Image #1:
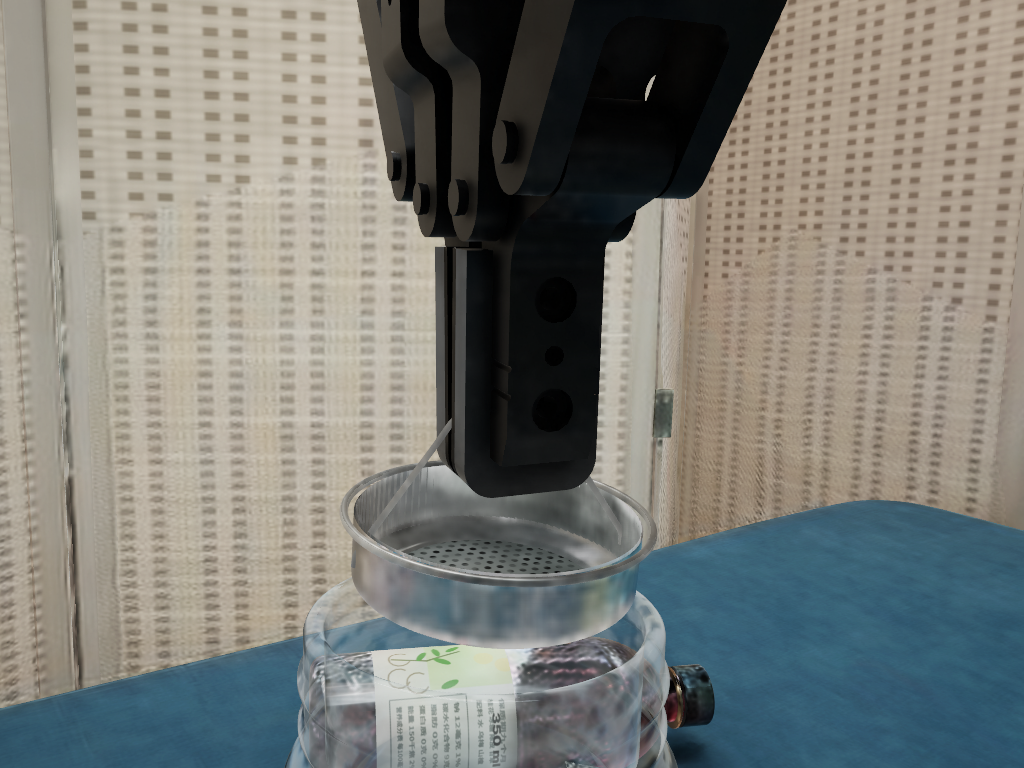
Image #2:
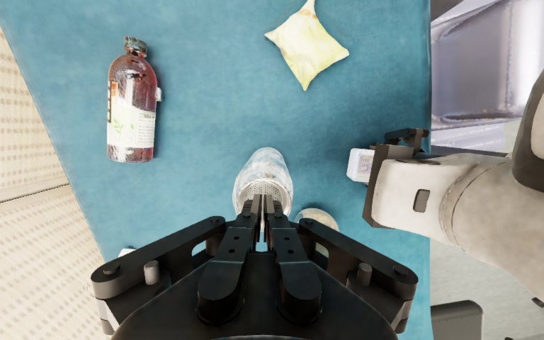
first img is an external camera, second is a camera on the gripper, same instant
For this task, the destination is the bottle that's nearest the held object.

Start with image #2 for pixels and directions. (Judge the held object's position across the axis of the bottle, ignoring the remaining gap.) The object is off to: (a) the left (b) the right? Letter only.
b

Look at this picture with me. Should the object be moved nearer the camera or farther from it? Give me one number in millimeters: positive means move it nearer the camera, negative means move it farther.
-1.0 mm

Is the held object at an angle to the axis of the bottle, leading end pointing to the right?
No

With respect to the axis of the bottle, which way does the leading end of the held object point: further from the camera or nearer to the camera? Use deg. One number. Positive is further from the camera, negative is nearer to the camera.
2

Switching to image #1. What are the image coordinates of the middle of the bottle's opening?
(485,611)

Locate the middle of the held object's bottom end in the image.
(493,586)

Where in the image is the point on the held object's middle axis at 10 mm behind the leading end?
(497,530)

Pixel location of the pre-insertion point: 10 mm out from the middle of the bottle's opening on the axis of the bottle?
(486,554)

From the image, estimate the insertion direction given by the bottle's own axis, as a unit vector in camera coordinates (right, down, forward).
[-0.02, 0.99, 0.15]

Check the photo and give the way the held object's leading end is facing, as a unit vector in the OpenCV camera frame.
[-0.08, 0.97, 0.23]

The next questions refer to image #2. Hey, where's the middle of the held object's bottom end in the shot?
(262,200)

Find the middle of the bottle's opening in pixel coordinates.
(262,199)

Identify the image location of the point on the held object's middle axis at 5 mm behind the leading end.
(263,201)

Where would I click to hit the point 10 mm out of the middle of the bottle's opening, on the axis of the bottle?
(261,203)

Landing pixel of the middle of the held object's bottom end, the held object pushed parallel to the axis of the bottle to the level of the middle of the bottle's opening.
(263,198)

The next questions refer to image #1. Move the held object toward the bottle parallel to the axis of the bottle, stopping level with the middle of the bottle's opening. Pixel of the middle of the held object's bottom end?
(492,612)

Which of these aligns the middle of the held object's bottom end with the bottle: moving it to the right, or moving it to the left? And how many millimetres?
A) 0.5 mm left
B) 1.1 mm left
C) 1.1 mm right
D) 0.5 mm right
B

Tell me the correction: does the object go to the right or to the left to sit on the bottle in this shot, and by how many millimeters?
To the left, 1.1 millimeters
